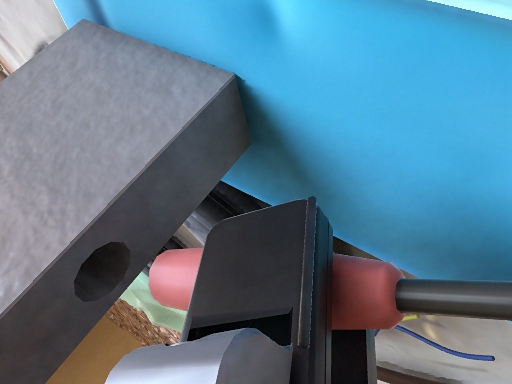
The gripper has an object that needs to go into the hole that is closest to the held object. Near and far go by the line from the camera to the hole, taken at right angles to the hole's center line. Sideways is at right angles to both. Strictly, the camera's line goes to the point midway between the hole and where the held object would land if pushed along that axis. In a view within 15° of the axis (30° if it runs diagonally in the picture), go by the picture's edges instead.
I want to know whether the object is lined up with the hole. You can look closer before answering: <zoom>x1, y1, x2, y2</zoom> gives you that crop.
<zoom>30, 170, 220, 360</zoom>
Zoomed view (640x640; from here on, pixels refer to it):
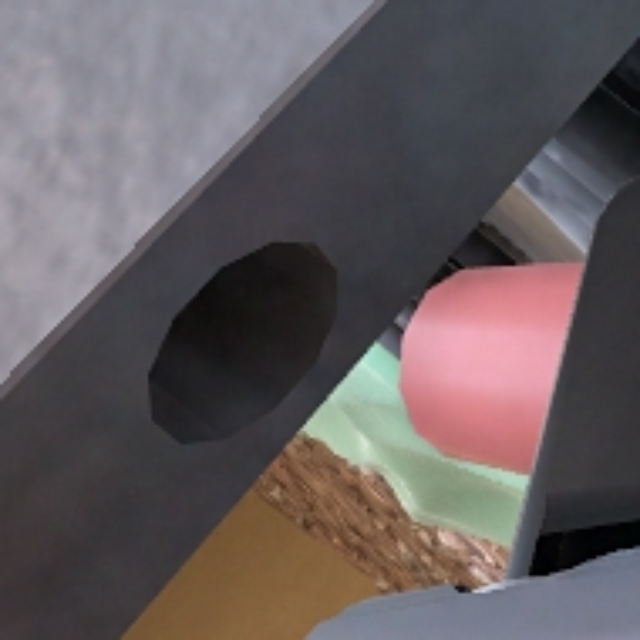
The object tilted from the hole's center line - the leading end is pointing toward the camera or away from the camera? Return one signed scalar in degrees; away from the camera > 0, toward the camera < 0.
22
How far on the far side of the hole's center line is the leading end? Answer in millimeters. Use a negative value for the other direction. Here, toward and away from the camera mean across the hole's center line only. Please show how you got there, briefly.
Leading end at (451, 362), hole at (248, 342)
Gap along the axis ≈ 13.2 mm
Pushed straight in, it lands at (314, 267)
Its miss has a component of 4.2 px away from the camera
Scale that way ≈ 9.0 px/mm
Offset = 4.2 / 9.0 = 0.5 mm
So: 0.5
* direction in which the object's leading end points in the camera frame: [-0.81, 0.07, 0.58]
